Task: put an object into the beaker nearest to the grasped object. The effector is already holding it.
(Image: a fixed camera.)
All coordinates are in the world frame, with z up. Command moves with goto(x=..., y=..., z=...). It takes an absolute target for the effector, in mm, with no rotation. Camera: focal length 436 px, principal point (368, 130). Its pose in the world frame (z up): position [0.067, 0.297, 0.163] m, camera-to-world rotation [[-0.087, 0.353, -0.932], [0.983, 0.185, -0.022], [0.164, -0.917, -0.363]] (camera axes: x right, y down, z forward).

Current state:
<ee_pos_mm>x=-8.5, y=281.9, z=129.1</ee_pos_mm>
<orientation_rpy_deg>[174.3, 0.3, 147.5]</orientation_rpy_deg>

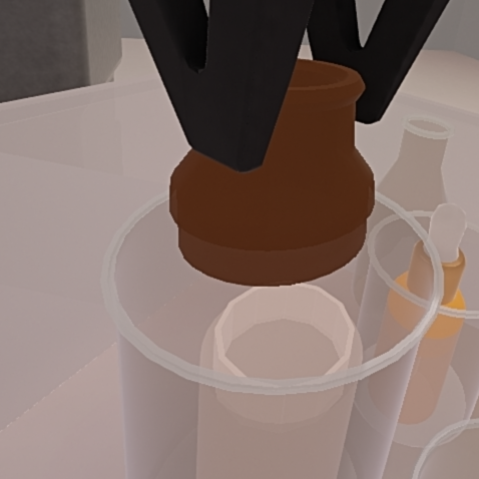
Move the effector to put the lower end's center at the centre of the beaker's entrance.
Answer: goto(x=-12.0, y=283.9, z=123.5)
